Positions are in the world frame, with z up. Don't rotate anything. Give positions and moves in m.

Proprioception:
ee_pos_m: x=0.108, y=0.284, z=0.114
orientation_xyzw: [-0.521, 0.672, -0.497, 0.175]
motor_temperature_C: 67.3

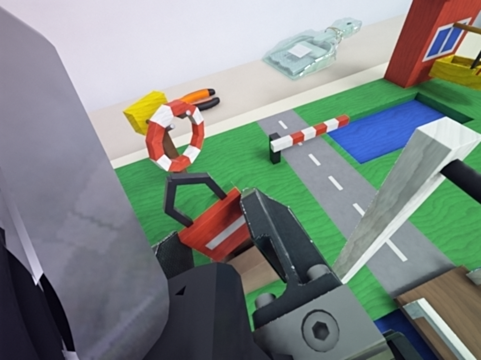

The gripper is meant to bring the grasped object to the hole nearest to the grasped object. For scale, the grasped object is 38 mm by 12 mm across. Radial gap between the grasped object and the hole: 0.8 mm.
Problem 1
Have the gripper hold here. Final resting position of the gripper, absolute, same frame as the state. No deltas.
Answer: x=0.108, y=0.284, z=0.114
